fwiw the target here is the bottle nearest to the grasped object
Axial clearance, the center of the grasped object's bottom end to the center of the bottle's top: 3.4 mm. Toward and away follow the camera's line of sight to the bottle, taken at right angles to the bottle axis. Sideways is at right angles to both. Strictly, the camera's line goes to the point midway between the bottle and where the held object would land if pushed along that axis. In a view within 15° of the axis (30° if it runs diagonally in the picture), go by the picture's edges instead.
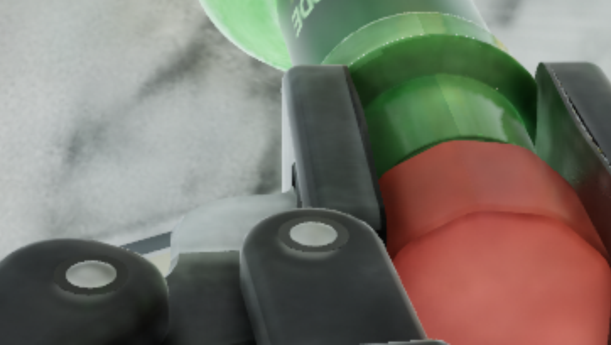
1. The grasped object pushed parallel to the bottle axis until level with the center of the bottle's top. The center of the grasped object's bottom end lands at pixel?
(459, 225)

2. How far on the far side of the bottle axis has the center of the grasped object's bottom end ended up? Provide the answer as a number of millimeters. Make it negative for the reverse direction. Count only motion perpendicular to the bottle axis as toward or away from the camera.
0.2

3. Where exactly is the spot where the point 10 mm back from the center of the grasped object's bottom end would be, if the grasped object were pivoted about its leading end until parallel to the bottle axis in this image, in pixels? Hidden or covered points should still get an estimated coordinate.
(490, 302)

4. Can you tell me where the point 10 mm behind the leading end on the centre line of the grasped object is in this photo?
(486, 296)

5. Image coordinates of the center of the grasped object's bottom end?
(466, 244)

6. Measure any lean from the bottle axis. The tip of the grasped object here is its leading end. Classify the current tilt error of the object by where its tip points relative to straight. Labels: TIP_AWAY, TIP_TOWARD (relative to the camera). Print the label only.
TIP_AWAY

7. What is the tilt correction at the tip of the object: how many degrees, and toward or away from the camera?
5° toward the camera

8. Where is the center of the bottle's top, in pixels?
(459, 223)

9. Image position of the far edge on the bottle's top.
(490, 299)
